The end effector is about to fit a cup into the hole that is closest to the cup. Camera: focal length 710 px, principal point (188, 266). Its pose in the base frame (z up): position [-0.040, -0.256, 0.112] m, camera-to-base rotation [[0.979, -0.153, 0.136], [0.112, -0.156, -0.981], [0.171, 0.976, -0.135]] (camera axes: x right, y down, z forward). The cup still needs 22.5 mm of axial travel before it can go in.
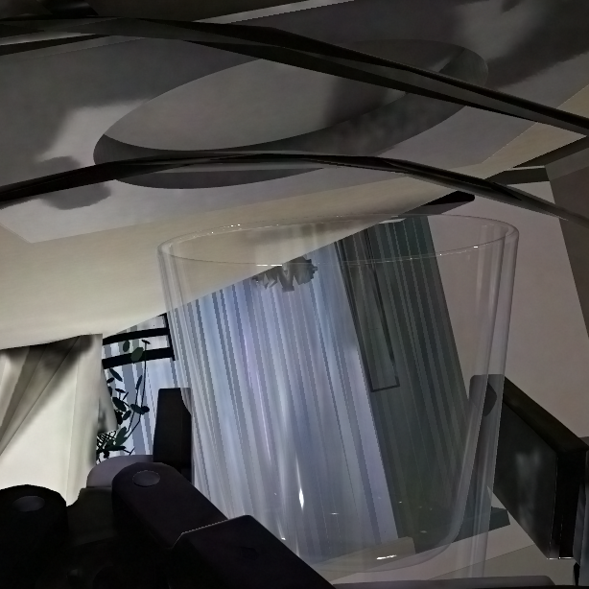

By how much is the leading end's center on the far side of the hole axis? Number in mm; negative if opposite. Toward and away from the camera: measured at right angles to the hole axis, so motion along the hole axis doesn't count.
15.3
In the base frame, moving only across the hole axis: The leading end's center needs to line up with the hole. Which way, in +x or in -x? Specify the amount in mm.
8.9 mm -x
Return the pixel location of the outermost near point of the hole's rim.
(265, 57)
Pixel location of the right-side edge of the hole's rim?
(484, 85)
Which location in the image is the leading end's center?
(328, 244)
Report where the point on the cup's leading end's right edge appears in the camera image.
(513, 234)
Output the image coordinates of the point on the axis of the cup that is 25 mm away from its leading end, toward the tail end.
(333, 359)
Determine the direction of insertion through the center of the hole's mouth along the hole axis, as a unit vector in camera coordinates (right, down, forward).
[-0.17, -0.98, 0.14]
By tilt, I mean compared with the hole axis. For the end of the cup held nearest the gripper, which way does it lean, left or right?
left
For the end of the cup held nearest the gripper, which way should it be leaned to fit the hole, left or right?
right
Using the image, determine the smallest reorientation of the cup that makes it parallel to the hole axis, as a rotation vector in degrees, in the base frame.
[-3, 8, 0]
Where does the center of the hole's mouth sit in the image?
(284, 131)
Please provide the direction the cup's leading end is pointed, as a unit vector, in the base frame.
[0.14, 0.05, -0.99]
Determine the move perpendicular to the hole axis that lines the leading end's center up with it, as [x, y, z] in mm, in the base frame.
[-8.9, 13.1, 0.0]
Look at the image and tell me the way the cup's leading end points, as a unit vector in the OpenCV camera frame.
[-0.03, -0.99, 0.11]
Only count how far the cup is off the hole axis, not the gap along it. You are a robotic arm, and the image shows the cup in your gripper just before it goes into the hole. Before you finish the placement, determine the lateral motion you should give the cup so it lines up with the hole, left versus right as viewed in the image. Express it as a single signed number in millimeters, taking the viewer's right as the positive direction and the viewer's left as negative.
-4.3 mm
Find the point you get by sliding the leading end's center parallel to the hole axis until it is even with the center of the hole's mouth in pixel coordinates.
(308, 146)
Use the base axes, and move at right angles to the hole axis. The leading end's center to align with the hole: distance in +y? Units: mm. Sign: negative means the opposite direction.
13.1
